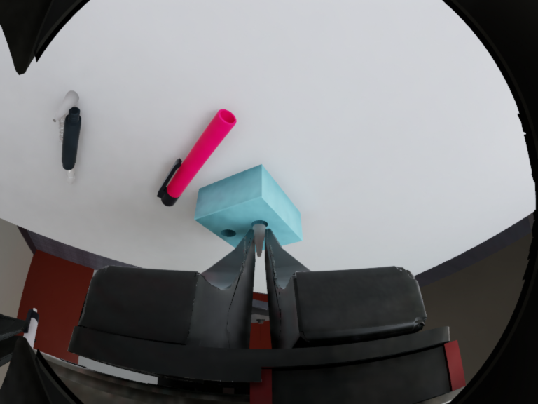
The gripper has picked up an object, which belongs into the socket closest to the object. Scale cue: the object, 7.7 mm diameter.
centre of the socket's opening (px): (259, 224)
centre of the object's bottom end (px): (259, 227)
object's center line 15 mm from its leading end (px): (259, 249)
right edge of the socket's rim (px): (267, 224)
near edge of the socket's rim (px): (259, 220)
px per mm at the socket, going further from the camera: 0.9
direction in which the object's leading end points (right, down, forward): [-0.02, -0.79, 0.62]
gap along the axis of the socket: 1.9 mm
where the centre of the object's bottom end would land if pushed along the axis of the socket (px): (259, 224)
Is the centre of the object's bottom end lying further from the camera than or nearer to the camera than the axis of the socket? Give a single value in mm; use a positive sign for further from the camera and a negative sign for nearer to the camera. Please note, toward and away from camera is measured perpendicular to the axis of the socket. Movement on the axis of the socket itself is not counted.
0.0
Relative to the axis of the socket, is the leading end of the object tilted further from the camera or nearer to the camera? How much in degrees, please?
further, 3°
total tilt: 3°
